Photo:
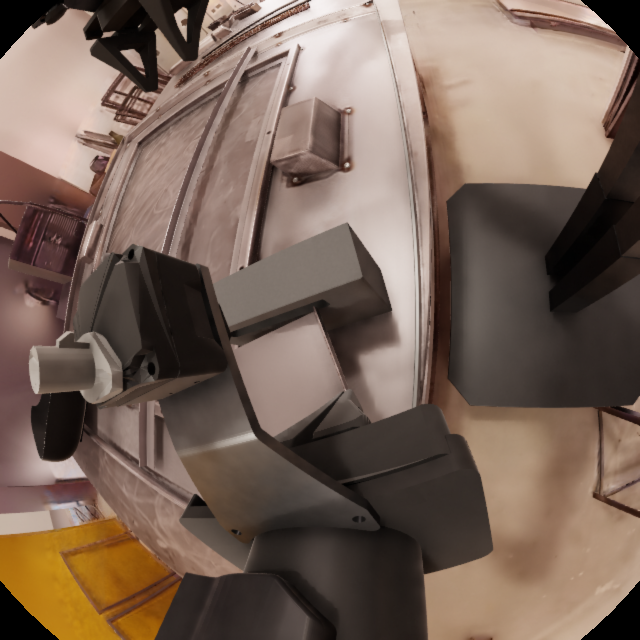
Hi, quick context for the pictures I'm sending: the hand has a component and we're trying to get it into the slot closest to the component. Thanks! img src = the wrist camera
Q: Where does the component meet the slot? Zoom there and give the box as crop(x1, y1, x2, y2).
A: crop(160, 210, 380, 430)
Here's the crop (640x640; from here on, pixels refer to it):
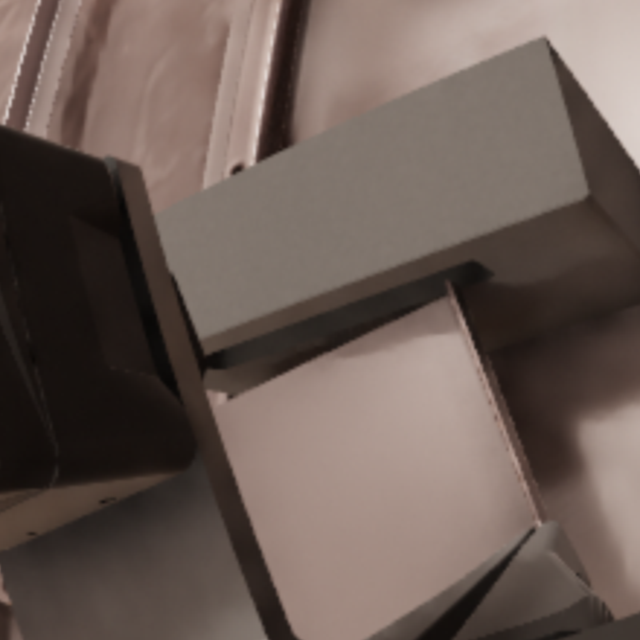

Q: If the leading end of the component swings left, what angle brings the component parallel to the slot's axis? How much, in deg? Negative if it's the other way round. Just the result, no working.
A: -9

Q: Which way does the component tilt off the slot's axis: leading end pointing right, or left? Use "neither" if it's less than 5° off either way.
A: left

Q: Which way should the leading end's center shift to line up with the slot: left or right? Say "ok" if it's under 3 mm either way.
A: right

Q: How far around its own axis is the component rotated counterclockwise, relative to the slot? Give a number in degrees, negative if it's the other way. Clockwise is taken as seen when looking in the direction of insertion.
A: -4

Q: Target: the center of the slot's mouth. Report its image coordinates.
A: (329, 322)

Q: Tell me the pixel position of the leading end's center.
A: (311, 354)

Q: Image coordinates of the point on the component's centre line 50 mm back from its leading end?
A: (380, 558)

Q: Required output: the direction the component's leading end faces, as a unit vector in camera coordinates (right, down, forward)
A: [-0.34, -0.90, 0.26]

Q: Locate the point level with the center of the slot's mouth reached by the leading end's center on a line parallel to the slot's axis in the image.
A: (308, 330)

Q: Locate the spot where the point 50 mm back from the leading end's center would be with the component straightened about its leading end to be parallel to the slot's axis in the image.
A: (344, 566)
